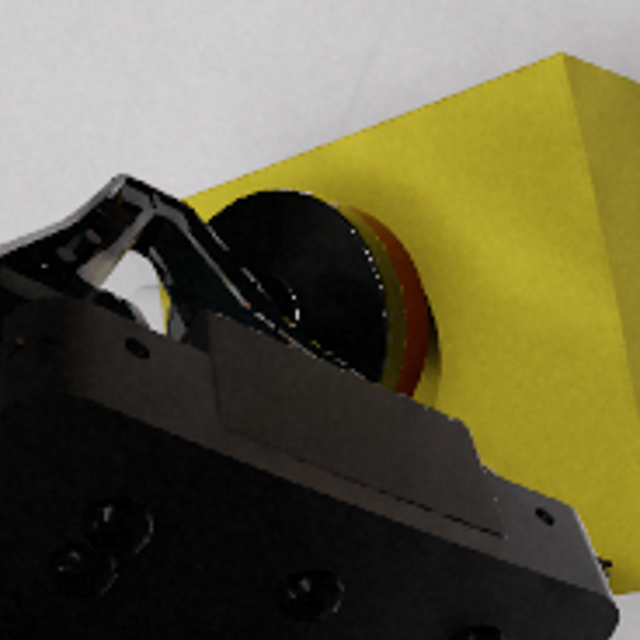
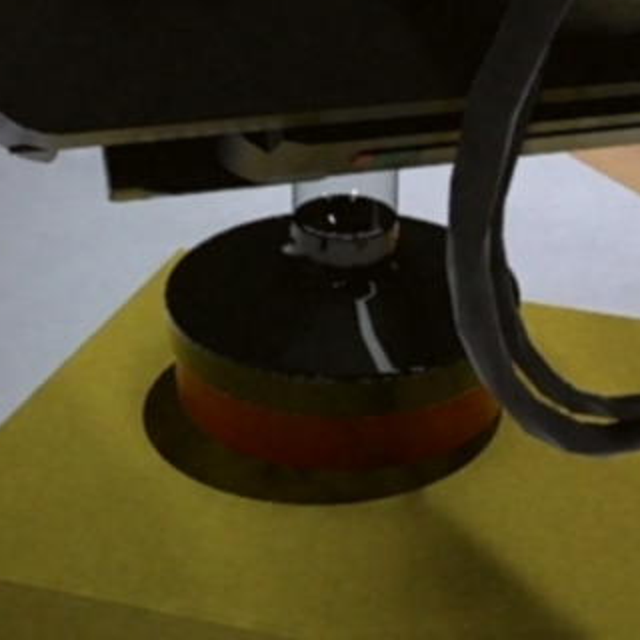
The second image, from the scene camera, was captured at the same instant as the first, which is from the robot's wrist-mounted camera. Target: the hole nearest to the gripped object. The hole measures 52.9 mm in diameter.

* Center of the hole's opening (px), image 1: [325, 362]
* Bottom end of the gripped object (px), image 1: [320, 329]
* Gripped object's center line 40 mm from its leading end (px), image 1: [180, 328]
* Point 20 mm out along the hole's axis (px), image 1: [258, 363]
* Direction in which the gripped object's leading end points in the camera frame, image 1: [0.69, 0.14, 0.71]
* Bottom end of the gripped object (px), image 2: [343, 378]
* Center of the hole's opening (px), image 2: [324, 403]
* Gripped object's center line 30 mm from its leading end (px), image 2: [345, 199]
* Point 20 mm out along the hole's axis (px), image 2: [322, 283]
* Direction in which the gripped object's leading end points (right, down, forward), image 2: [-0.06, 0.88, 0.47]
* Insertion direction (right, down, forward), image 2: [-0.04, 0.89, 0.45]
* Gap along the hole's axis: 0.9 mm
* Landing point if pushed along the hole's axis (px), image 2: [343, 383]
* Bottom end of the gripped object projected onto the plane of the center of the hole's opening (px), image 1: [323, 329]
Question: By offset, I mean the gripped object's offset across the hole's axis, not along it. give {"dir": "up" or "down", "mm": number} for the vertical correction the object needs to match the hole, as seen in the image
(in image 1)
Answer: {"dir": "down", "mm": 6.5}
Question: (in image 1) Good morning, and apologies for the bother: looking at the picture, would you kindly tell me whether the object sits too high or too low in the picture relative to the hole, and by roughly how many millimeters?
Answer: Too high, by 6.5 mm
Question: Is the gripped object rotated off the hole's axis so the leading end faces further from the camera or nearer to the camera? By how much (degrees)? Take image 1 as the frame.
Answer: Further, 1.3°
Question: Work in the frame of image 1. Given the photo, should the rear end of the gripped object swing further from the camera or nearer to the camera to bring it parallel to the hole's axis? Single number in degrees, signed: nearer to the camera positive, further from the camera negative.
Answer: -1.3
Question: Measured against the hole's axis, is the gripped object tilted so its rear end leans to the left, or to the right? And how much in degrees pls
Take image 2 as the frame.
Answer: Right, 0.8°
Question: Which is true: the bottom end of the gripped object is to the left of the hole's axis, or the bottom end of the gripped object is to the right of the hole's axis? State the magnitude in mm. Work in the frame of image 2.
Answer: Right, 2.9 mm
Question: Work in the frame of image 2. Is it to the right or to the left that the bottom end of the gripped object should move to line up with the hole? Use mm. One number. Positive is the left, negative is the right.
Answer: 2.9
